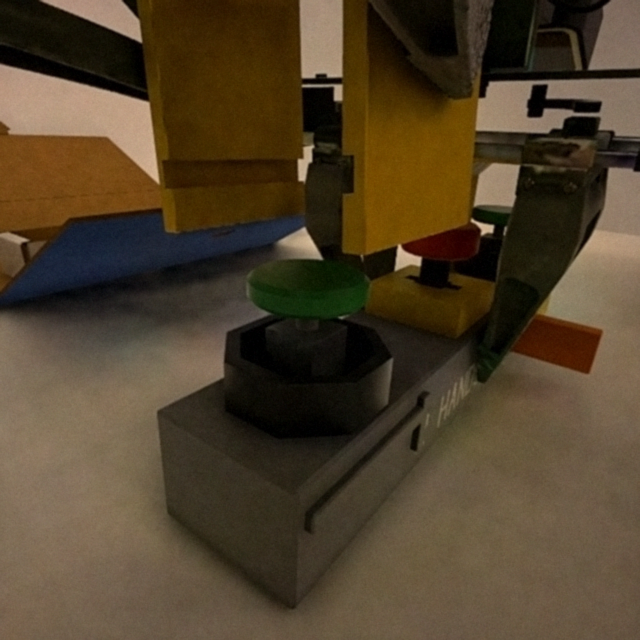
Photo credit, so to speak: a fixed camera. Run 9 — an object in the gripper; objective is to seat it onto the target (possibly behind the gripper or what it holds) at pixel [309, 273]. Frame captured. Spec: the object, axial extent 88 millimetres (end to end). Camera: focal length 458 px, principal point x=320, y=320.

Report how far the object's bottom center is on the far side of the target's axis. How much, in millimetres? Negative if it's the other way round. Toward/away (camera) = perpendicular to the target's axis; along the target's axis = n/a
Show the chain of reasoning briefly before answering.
Bottom at x=318, y=228, target at x=309, y=273
Gap along the axis ≈ 11.3 mm
Pushed straight on, it lands at x=316, y=270
Its miss has a component of 2.8 px away from the camera
Scale that way ≈ 1.08 px/mm
Offset = 2.8 / 1.08 = 2.6 mm
=> 2.6
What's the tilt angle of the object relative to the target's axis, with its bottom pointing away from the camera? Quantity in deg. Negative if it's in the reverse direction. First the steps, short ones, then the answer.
If it were straight, the object would be seen about 79° from end-on
It's seen about 82° from end-on
Its back end leans 82 - 79 = 3° away from the camera, so its bottom points towards the camera
=> -3
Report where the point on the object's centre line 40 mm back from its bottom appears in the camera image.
x=315, y=49
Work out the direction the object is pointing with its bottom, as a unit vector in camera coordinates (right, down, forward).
[0.02, 0.95, 0.32]
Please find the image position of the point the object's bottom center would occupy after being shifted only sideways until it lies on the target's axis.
x=311, y=229
